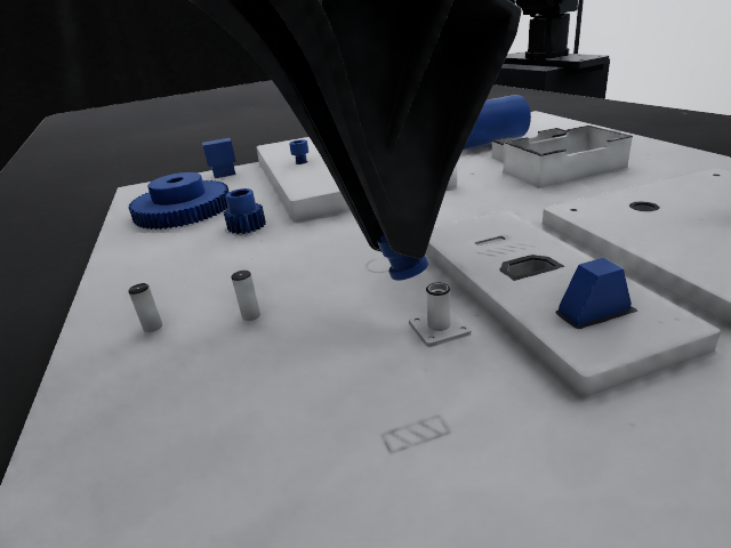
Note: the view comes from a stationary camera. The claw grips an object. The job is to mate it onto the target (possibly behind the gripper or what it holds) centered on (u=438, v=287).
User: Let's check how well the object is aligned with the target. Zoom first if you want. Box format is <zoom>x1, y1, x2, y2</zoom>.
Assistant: <zoom>350, 200, 470, 320</zoom>
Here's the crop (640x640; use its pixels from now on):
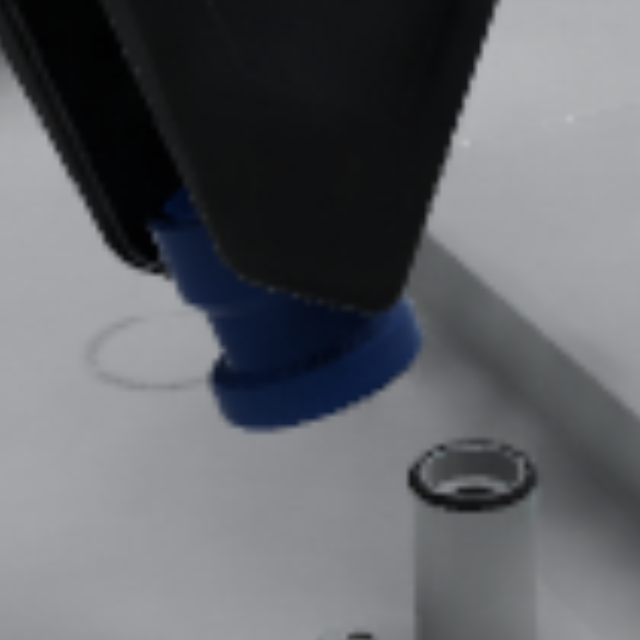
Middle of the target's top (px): (472, 470)
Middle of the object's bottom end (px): (324, 381)
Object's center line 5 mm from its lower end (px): (296, 314)
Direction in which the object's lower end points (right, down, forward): [0.39, 0.87, 0.29]
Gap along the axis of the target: 5.4 mm
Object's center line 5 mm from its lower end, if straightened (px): (320, 313)
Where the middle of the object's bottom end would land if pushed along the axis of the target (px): (329, 451)
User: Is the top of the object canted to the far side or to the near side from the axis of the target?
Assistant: Far side
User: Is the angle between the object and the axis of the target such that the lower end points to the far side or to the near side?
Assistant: Near side
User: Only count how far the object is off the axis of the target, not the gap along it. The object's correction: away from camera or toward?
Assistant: Toward the camera.
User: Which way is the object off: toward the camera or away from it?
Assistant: Away from the camera, 3.3 mm.
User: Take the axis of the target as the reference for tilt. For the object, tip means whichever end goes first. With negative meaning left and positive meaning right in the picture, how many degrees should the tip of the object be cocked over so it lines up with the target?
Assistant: -18°
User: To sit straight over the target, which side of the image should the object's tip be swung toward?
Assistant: Left
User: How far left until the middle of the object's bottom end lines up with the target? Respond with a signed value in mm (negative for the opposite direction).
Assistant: -9.3
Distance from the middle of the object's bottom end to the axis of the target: 9.9 mm
